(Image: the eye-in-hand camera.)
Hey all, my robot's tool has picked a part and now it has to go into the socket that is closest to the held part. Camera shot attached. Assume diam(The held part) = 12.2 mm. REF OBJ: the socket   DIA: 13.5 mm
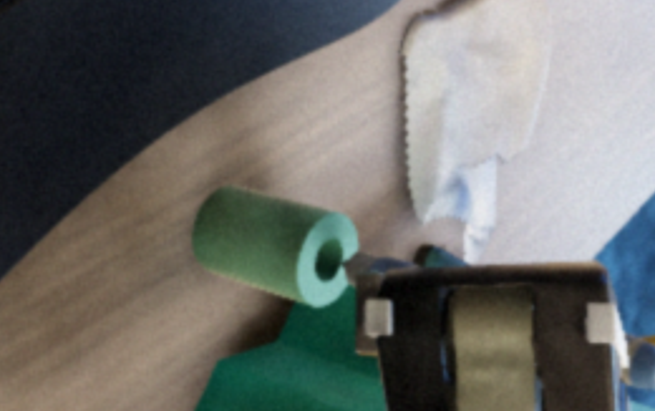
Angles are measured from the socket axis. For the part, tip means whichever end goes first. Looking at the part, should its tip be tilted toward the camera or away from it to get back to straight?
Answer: toward

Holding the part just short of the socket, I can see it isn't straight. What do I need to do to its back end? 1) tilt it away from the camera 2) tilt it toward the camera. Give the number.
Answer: 1
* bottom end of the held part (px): [343, 263]
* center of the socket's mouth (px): [329, 260]
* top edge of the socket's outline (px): [335, 238]
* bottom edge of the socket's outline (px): [322, 281]
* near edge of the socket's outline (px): [316, 256]
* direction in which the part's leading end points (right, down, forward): [-0.72, -0.22, 0.66]
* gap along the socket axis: 7 mm
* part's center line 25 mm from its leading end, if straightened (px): [414, 285]
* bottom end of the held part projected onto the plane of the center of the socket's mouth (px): [326, 258]
